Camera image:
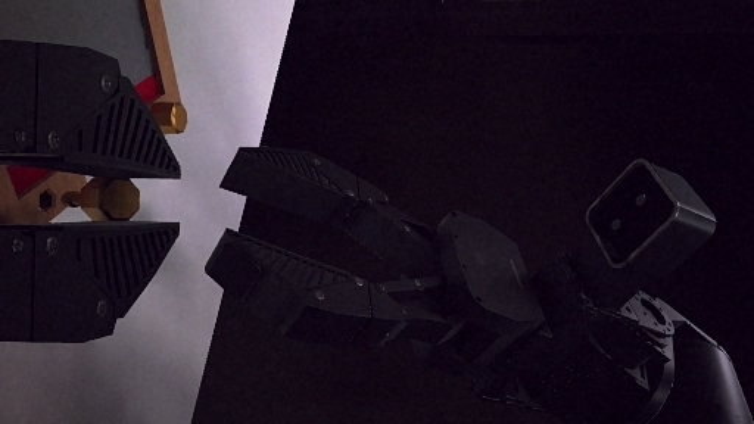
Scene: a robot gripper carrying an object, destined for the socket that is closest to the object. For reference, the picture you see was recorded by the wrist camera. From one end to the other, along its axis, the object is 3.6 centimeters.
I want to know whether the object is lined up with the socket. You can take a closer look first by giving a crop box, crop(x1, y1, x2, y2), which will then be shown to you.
crop(30, 120, 200, 290)
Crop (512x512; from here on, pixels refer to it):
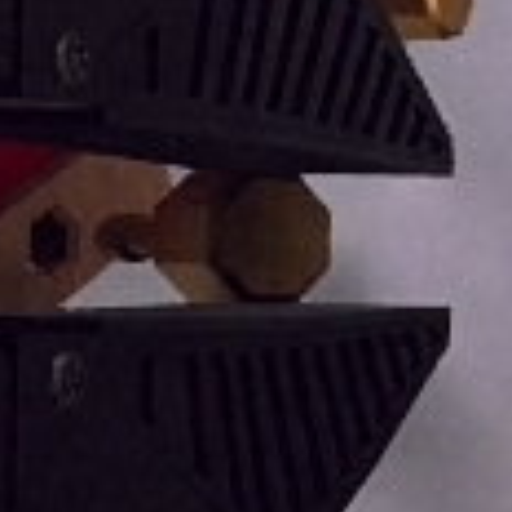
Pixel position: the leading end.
(102, 237)
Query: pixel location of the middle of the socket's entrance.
(55, 244)
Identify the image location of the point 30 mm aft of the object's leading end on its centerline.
(243, 237)
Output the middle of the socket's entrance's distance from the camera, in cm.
25.9 cm
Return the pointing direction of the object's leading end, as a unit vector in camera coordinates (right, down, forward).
[-0.82, -0.01, 0.57]
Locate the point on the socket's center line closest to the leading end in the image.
(112, 246)
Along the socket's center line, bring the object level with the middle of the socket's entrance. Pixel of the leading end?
(44, 235)
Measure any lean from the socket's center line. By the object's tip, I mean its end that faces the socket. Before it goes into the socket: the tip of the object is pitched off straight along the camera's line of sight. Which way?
Away from the lens
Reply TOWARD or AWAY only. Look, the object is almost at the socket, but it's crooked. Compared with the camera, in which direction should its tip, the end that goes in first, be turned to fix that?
TOWARD
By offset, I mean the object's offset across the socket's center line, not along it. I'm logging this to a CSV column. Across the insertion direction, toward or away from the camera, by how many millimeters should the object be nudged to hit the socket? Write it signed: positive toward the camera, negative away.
-2.0
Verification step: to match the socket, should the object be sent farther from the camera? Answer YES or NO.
YES
